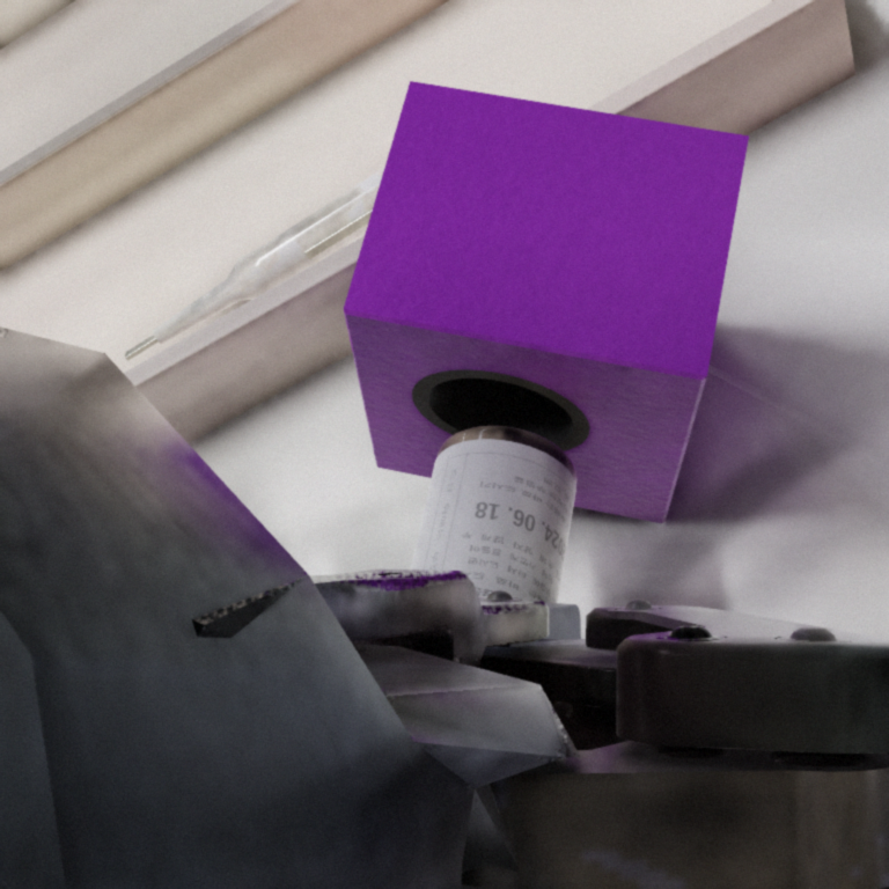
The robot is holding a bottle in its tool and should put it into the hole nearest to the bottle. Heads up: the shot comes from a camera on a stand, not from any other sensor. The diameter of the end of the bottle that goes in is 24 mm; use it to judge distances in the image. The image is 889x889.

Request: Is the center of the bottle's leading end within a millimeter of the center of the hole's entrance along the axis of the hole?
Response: no

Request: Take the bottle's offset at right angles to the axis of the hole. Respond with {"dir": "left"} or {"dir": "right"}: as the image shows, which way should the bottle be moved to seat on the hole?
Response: {"dir": "left"}
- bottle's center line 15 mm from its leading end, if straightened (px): (489, 543)

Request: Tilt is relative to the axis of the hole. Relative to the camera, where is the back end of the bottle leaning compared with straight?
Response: Toward the camera

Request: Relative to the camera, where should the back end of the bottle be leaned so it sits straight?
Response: Away from the camera
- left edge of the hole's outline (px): (427, 397)
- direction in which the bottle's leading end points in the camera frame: [0.19, -0.82, 0.53]

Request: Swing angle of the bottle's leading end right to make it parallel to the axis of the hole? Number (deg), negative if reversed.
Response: 1
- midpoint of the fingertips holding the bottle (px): (474, 665)
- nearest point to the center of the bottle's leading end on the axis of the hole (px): (490, 454)
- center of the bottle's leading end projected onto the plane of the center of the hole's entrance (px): (517, 420)

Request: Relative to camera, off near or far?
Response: Far

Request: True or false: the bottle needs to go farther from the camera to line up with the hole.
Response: False
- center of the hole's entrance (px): (500, 414)
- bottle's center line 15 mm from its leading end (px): (493, 537)
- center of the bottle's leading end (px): (508, 461)
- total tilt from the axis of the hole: 10°
